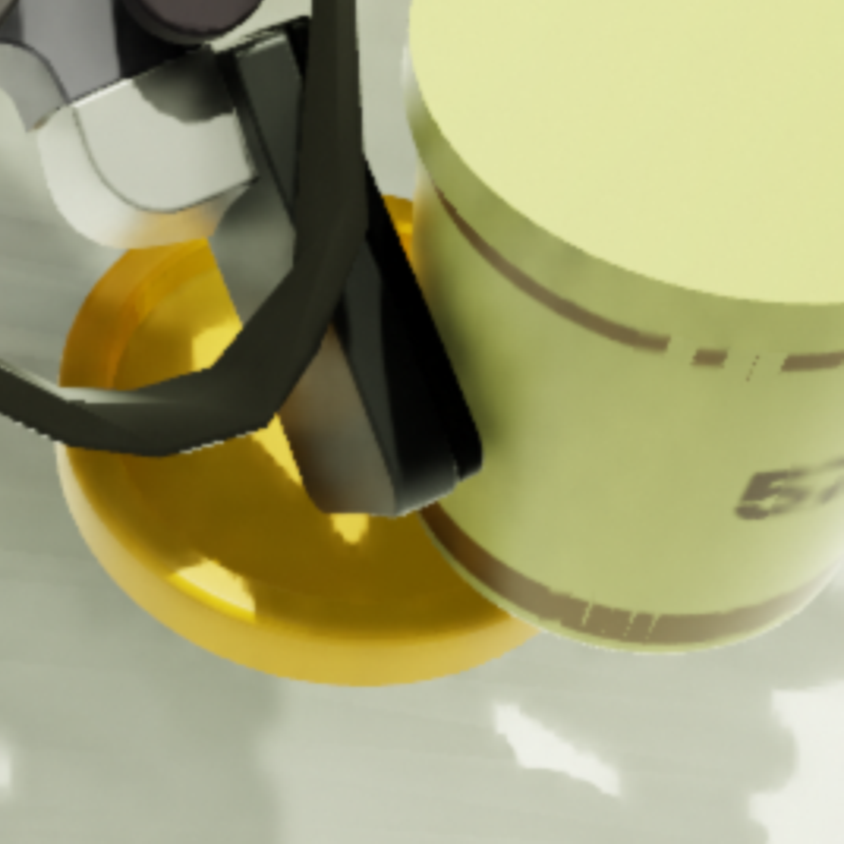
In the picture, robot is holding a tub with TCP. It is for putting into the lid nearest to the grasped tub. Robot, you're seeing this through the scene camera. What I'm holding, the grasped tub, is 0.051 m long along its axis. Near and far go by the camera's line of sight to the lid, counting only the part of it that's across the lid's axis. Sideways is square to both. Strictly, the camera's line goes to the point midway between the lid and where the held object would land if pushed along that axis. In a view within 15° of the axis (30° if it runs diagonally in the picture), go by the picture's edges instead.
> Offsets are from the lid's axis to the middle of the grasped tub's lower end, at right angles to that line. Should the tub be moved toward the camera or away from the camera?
away from the camera

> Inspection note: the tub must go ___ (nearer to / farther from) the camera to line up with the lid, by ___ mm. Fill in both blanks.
Farther from, 1.0 mm

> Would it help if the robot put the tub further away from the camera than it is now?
Yes

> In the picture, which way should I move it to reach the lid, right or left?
left

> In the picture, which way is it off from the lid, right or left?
right

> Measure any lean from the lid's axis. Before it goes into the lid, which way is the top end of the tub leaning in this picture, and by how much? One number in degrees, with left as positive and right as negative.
2°

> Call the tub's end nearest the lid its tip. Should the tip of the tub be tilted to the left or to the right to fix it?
The tip should be tilted to the left.

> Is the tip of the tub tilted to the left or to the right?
The tip is tilted to the right.
